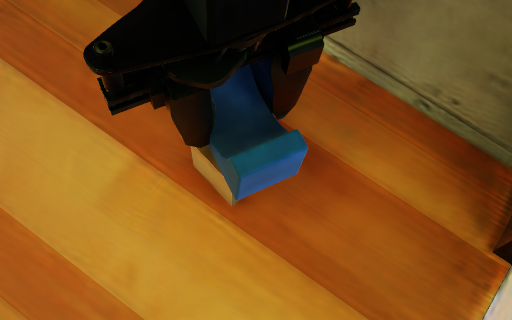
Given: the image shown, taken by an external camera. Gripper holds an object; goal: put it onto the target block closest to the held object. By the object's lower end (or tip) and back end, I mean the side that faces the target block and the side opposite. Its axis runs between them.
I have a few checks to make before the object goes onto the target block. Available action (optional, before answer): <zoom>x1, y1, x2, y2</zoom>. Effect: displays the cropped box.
<zoom>160, 40, 350, 230</zoom>
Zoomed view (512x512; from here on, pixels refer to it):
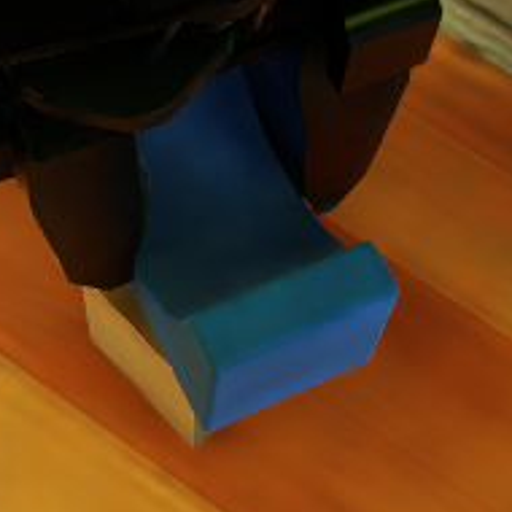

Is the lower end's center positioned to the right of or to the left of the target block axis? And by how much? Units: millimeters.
right, 0.9 mm

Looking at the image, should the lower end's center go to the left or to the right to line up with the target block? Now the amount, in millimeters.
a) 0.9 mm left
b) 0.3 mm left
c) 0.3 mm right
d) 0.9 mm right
a

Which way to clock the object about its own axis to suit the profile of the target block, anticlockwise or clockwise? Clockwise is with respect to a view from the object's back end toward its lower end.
anticlockwise

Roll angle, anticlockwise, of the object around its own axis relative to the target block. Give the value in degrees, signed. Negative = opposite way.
-16

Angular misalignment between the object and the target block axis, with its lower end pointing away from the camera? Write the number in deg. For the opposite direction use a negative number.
0

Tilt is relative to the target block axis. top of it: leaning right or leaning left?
right

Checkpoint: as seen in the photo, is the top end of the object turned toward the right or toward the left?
right

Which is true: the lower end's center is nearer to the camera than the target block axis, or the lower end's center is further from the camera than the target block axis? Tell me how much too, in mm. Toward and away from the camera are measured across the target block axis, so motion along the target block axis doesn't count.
further, 2.7 mm

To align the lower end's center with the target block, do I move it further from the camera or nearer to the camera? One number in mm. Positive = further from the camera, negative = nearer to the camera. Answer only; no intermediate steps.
-2.7
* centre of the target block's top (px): (200, 279)
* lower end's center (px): (206, 240)
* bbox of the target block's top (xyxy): [75, 169, 323, 396]
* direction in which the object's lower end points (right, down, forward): [-0.10, 0.37, 0.92]
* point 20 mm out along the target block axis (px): (201, 227)
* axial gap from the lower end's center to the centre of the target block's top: 9.2 mm
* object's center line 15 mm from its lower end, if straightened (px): (207, 199)
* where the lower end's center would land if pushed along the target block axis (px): (205, 264)
